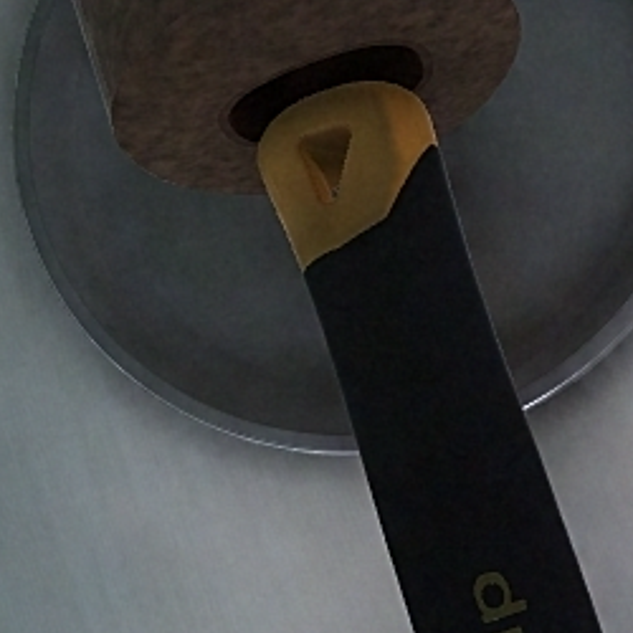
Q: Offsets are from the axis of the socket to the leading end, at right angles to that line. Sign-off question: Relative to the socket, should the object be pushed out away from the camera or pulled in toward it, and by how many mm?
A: In toward the camera, 5.0 mm
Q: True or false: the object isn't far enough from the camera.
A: False
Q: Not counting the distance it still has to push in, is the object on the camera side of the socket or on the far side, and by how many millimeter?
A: On the far side, 5.0 mm.
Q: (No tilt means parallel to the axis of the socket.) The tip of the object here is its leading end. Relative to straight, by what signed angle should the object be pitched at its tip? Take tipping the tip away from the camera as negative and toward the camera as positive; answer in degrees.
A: +7°
